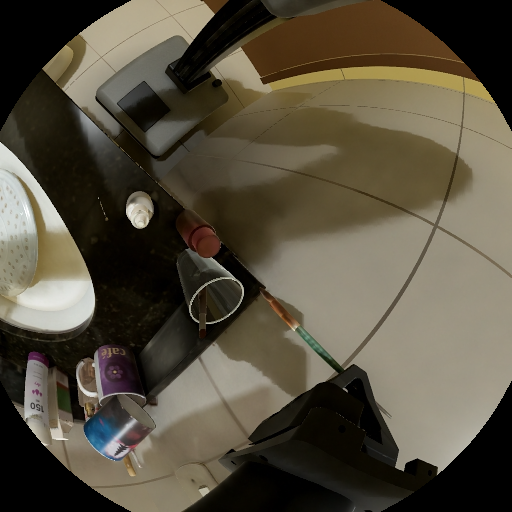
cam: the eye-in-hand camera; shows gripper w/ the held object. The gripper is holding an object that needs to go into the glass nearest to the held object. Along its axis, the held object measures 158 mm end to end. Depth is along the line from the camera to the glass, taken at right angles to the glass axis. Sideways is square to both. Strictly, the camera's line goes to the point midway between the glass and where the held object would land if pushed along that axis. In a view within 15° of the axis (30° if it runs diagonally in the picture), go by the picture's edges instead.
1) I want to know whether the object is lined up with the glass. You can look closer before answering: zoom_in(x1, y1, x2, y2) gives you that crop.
zoom_in(110, 200, 290, 380)
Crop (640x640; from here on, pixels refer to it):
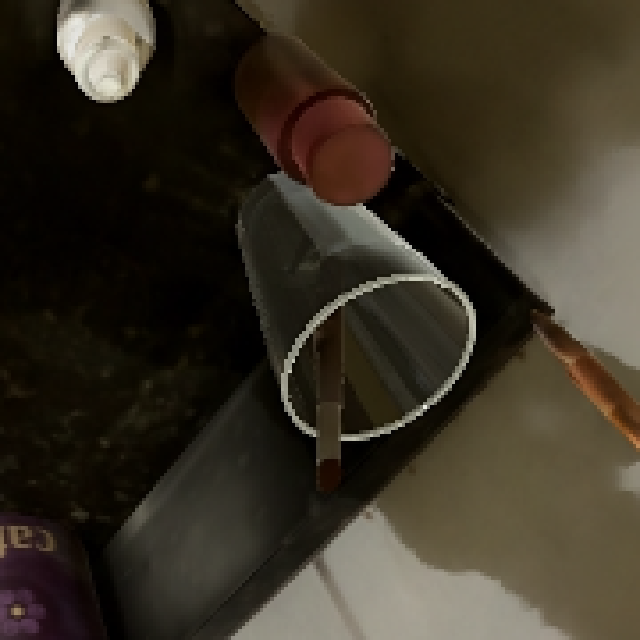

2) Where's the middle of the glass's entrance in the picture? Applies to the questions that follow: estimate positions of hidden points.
(384, 365)

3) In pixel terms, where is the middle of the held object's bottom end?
(533, 312)

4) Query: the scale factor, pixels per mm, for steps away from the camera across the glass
2.1

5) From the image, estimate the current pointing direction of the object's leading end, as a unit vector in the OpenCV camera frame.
[-0.58, -0.53, 0.62]

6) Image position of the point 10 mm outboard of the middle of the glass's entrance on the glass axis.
(398, 385)

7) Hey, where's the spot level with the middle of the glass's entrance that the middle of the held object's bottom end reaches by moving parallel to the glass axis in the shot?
(459, 237)

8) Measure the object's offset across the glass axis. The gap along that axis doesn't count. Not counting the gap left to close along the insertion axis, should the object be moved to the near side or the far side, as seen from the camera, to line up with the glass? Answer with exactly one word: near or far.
far
